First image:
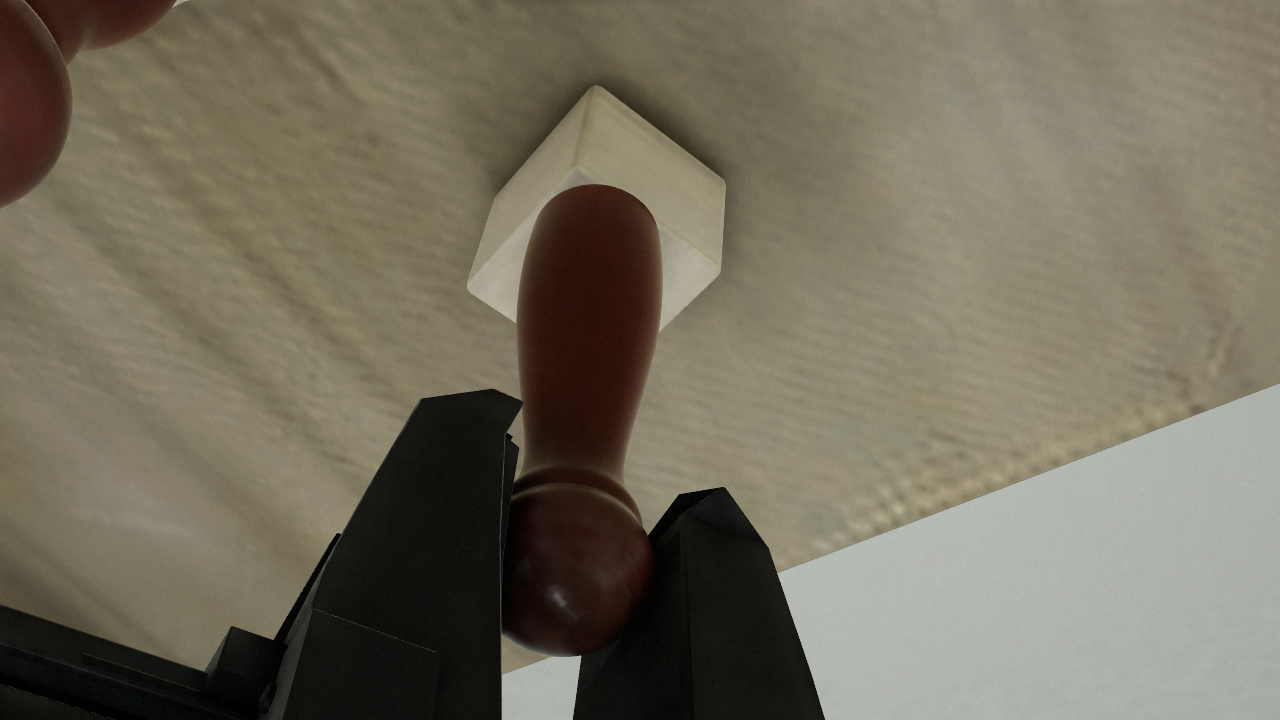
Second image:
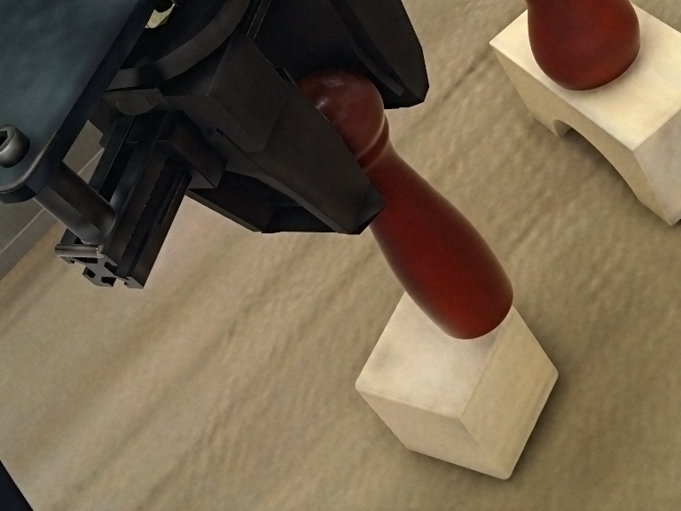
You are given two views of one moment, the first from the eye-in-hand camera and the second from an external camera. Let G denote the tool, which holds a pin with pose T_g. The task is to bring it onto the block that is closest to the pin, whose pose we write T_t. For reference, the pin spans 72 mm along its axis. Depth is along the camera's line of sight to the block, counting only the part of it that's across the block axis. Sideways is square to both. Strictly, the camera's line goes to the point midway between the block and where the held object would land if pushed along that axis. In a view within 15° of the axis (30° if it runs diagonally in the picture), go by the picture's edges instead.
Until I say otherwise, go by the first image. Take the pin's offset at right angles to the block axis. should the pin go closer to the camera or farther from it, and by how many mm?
farther from the camera, 14.5 mm
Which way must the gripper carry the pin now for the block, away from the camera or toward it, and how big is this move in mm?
Away from the camera, 14.5 mm.
